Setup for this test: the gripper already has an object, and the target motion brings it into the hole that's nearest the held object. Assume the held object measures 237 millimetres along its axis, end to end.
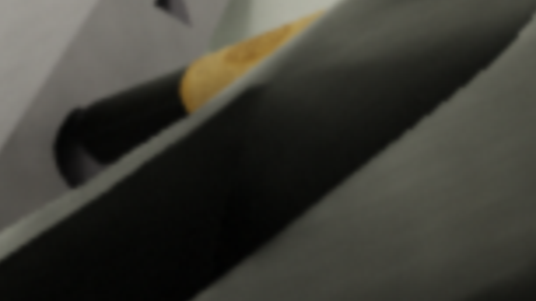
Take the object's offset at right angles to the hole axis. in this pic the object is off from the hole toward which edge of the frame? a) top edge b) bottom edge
a

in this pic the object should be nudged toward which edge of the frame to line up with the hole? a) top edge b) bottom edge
b

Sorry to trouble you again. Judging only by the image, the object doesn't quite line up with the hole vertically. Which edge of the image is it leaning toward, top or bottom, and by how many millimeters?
Top, 1.9 mm

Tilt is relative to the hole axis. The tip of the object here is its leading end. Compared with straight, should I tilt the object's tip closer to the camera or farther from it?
Closer to the camera.

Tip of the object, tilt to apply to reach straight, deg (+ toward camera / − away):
10°

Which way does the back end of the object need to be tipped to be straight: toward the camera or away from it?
The back end needs to be tipped away from the camera.
